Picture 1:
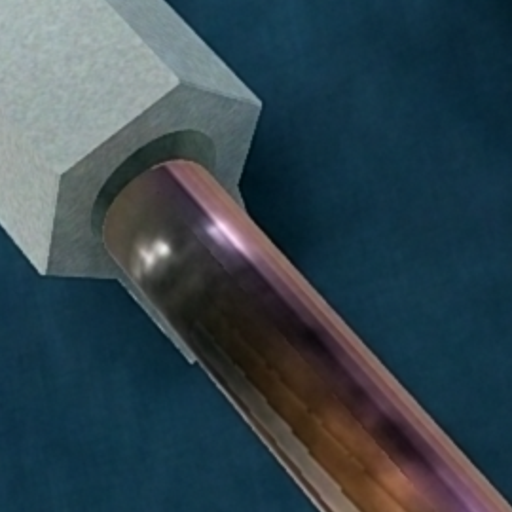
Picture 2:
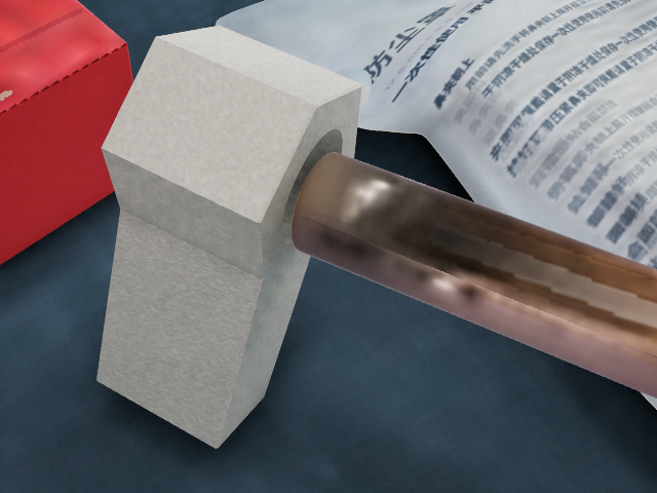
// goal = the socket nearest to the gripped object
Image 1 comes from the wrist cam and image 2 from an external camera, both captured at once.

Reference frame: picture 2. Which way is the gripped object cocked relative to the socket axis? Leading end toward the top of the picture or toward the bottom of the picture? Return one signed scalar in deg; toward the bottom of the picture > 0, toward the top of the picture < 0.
3
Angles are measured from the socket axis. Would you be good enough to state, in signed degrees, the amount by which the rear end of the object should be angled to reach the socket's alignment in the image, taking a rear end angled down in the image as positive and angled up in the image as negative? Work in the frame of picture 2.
+3°
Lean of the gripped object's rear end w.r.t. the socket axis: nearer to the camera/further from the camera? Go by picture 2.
nearer
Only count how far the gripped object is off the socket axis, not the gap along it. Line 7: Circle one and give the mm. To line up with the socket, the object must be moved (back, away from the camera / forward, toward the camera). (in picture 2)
Back, away from the camera, 1.0 mm
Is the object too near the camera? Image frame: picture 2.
Yes
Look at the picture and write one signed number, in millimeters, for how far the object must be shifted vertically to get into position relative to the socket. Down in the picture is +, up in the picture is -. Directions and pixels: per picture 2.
-2.7 mm
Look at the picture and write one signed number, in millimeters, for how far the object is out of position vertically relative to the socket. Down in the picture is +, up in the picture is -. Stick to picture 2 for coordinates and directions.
+2.7 mm
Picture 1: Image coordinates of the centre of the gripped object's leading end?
[153, 206]
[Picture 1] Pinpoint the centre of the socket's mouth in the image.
[154, 189]
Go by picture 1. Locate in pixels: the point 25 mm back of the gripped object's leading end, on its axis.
[229, 295]
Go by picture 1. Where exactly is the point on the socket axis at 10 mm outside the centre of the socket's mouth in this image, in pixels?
[186, 225]
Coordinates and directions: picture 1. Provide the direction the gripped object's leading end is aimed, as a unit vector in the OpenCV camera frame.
[-0.60, -0.69, 0.40]
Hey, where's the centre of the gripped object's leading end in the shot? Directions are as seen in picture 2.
[313, 200]
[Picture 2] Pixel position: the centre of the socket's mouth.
[313, 187]
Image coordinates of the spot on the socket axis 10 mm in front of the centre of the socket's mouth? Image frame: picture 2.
[351, 204]
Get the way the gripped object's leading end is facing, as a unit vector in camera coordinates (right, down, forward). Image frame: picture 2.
[-0.89, -0.36, 0.28]
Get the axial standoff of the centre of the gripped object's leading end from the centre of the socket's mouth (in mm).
1.5 mm
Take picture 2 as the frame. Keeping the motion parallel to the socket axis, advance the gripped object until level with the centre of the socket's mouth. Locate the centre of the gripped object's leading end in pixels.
[307, 197]
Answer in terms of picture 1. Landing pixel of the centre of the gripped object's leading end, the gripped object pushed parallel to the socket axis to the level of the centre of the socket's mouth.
[149, 201]
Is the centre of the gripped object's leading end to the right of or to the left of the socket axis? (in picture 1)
left
